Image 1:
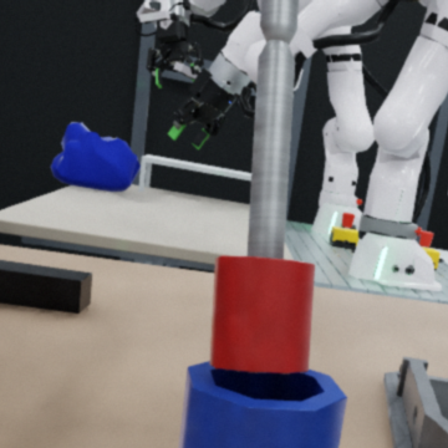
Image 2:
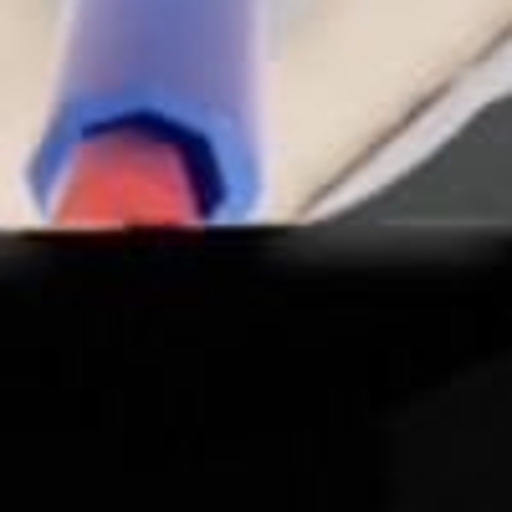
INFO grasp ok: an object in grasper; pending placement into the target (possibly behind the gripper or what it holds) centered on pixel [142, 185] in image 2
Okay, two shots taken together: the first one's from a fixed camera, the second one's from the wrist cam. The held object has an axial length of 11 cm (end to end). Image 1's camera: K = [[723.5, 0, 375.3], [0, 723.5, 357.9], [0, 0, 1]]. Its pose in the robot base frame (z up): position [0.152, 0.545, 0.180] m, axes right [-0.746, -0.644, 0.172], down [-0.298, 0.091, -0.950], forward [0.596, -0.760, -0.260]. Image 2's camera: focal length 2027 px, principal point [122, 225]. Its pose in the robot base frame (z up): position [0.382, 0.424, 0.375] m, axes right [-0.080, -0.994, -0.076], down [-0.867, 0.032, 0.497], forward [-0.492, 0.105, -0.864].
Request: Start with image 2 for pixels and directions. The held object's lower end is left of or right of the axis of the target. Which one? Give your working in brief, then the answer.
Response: Leading end at [121, 195], target at [142, 185]
Gap along the axis ≈ 2.8 mm
Pushed straight in, it lands at [123, 184]
Its miss has a component of 18.7 px left
Scale that way ≈ 7.38 px/mm
Offset = 18.7 / 7.38 = 2.5 mm
Answer: Left
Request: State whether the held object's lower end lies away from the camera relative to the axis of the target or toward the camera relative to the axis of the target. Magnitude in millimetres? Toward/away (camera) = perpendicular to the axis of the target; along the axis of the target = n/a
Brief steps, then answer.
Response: Image 2: leading end at [121, 195], target at [142, 185]
Image 1: leading end at [258, 368], target at [267, 381]
Let g be the gap along the axis, d the offset away from image 2's camera, and s the offset to the right in image 2
s ≈ -2.5 mm
In image 2 it looks 1.7 mm out along the axis: 0.48 g + 0.87 d + 0.01 s = 1.7
In image 1 it looks 2.2 mm out along the axis: 0.95 g - 0.27 d + 0.16 s = 2.2
Solving: g = 2.9 mm, d = 0.4 mm
Answer: Away, 0.4 mm
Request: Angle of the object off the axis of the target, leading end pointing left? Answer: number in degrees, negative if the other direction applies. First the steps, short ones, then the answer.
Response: Leading end at [121, 195]
10 mm back along its center line: [121, 216]
If it were straight, that would be at [116, 232]
The difference has a component of 3.4 px right
At about 7.7 px/mm, that's 3.4 / 7.7 = 0.4 mm
Its back end leans asin(0.4 / 10) = 2° that way, so its leading end points left
Answer: 2
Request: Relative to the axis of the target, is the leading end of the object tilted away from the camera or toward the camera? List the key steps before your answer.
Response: Leading end at [121, 195]
10 mm back along its center line: [121, 216]
If it were straight, that would be at [116, 232]
The difference has a component of 15.0 px toward the camera
At about 6.66 px/mm, that's 15.0 / 6.66 = 2.3 mm
Its back end leans asin(2.3 / 10) = 13° that way, so its leading end points away from the camera
Answer: Away
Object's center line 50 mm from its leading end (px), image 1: [273, 108]
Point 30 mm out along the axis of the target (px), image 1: [288, 230]
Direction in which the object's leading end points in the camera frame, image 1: [-0.07, 1.00, 0.06]
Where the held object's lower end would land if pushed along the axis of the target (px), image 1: [256, 382]
